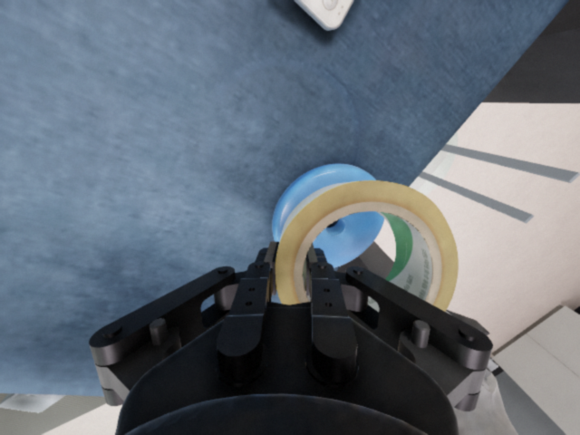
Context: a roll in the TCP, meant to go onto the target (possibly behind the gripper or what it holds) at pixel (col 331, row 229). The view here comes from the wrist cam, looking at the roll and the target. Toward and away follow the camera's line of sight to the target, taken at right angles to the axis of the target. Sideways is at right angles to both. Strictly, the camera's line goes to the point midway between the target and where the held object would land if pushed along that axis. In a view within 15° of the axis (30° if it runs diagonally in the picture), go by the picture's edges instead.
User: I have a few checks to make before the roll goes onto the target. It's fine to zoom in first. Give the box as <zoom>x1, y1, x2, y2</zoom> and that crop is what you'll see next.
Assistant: <zoom>280, 160, 470, 350</zoom>
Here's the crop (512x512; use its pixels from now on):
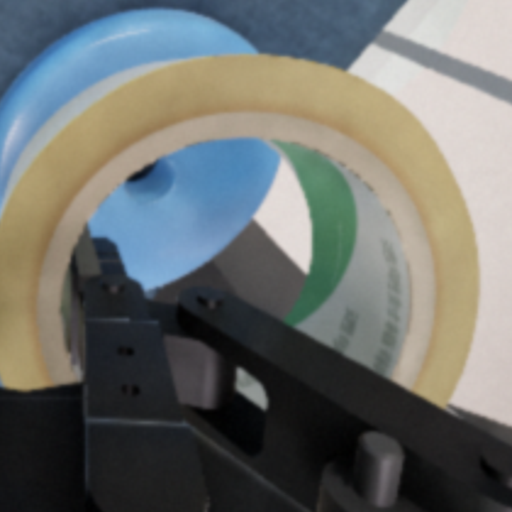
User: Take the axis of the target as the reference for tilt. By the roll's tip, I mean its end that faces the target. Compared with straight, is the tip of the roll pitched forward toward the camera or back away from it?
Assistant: The tip is pitched back away from the camera.
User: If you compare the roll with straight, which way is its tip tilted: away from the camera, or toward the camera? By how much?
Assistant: Away from the camera, 24 degrees
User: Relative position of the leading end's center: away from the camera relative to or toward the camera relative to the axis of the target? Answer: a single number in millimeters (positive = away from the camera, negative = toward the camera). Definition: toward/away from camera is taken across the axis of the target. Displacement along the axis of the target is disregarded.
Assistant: 5
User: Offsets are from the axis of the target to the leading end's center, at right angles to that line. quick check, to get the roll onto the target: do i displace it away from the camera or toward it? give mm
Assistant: toward the camera, 5 mm
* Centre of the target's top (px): (139, 187)
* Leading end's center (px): (179, 242)
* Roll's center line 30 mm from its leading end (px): (209, 278)
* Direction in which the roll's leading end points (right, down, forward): [0.02, -0.15, 0.99]
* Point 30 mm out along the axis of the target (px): (177, 242)
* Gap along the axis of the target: 25 mm
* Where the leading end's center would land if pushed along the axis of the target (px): (147, 196)
